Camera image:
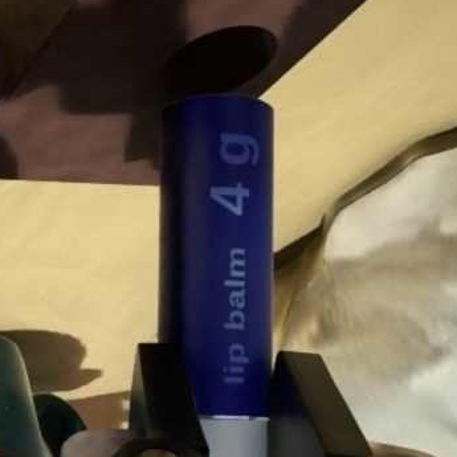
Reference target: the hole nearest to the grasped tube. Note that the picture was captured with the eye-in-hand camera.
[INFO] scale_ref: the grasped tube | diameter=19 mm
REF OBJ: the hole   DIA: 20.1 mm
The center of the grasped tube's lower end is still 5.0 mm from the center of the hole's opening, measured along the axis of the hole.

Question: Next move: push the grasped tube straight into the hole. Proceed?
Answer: Not yet. Tilt the grasped tube's rear end 17° to the right and 7° toward the viewer, pivoting on its leading end. Move the grasped tube 2.5 mm to the right and 6.0 mm toward the viewer. Then guide it straight in.

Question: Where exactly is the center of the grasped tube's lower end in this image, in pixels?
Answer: [216, 111]

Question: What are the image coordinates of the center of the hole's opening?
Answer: [217, 64]

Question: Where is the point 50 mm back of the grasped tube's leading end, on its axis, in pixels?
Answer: [213, 406]

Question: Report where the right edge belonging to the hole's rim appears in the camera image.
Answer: [277, 41]

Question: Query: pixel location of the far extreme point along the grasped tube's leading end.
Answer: [224, 128]

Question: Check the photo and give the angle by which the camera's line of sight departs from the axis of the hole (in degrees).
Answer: 61°

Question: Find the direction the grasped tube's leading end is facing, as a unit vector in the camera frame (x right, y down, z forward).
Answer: [0.02, -1.00, 0.07]

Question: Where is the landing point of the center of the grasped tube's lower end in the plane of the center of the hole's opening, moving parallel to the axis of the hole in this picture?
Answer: [208, 86]

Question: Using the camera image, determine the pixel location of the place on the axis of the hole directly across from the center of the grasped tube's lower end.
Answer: [226, 90]

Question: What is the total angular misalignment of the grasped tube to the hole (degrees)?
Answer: 18°
